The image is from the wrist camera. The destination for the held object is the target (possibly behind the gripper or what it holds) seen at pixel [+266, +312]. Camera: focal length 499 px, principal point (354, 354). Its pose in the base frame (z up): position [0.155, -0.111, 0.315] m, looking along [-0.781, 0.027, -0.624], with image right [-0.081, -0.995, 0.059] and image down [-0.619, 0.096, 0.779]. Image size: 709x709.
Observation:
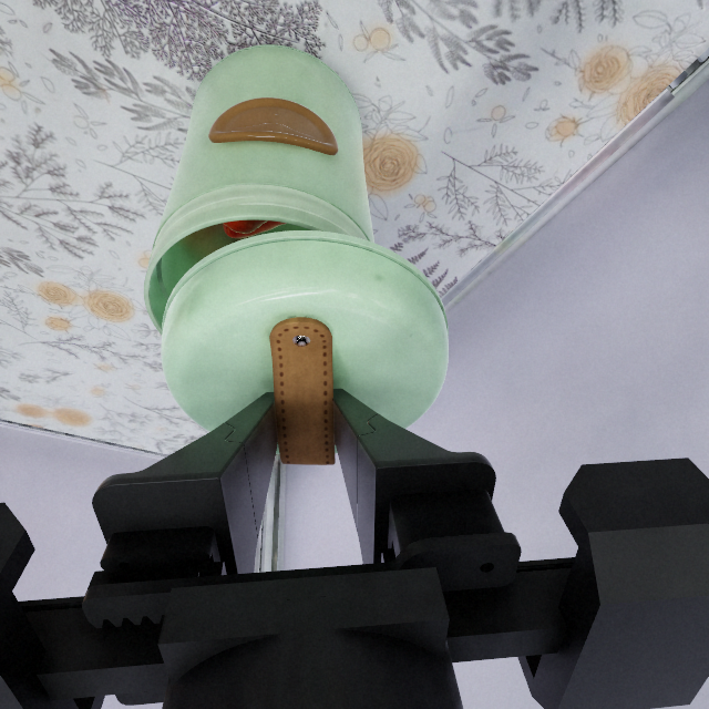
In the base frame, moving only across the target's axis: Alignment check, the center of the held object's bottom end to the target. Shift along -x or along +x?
-x

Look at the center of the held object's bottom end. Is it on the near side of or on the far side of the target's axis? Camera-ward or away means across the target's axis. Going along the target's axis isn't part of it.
near side

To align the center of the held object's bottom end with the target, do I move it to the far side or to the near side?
far side

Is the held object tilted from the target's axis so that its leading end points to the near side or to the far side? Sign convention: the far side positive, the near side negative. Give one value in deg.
1.2

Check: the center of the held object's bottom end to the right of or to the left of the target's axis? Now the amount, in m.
right, 0.018 m

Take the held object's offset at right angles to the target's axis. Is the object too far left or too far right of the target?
right

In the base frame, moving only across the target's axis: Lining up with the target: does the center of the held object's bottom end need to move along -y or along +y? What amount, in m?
+y, 0.020 m

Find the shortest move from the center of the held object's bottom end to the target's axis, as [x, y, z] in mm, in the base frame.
[-6.6, 20.3, 0.0]

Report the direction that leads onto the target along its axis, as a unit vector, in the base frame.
[0.00, 0.00, -1.00]
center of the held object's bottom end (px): (308, 344)
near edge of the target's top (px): (265, 215)
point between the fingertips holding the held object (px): (308, 398)
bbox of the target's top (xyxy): [143, 215, 380, 380]
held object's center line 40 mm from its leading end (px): (308, 429)
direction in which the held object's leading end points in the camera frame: [-0.05, -0.77, 0.64]
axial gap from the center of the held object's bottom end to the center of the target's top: 0.027 m
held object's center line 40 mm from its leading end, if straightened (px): (308, 430)
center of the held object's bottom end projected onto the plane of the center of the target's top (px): (308, 298)
